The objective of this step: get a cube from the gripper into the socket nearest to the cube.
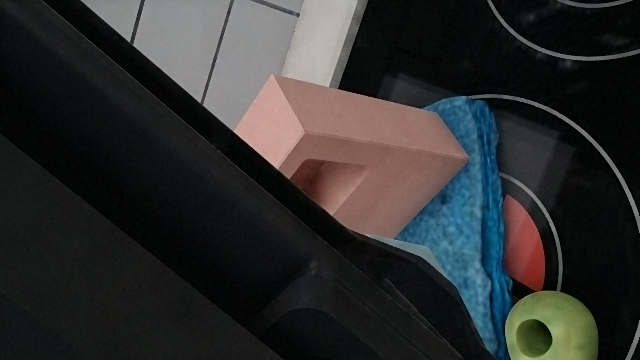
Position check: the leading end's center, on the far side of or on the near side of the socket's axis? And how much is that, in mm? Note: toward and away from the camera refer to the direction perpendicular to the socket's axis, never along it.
Near side, 11.4 mm

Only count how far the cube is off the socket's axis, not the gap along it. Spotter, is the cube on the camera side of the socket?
Yes

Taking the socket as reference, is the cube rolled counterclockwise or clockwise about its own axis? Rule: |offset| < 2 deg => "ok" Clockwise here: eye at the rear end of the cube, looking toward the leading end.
Clockwise

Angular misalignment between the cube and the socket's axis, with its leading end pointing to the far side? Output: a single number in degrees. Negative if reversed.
5

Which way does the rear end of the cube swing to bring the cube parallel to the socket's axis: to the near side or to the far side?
Far side

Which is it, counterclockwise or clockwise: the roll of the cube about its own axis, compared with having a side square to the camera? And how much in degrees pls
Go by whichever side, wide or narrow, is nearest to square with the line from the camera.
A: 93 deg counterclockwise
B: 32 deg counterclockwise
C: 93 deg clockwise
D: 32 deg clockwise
B

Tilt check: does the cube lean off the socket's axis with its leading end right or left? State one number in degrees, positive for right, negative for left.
1

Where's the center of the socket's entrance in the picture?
(314, 195)

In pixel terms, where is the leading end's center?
(365, 270)

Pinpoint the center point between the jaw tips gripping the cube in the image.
(388, 312)

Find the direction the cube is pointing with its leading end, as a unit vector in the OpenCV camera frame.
[-0.37, -0.71, 0.60]

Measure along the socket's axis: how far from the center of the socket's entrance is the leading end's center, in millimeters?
31.6 mm

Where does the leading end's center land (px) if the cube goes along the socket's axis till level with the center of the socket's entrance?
(311, 171)

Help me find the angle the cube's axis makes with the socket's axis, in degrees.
5 deg
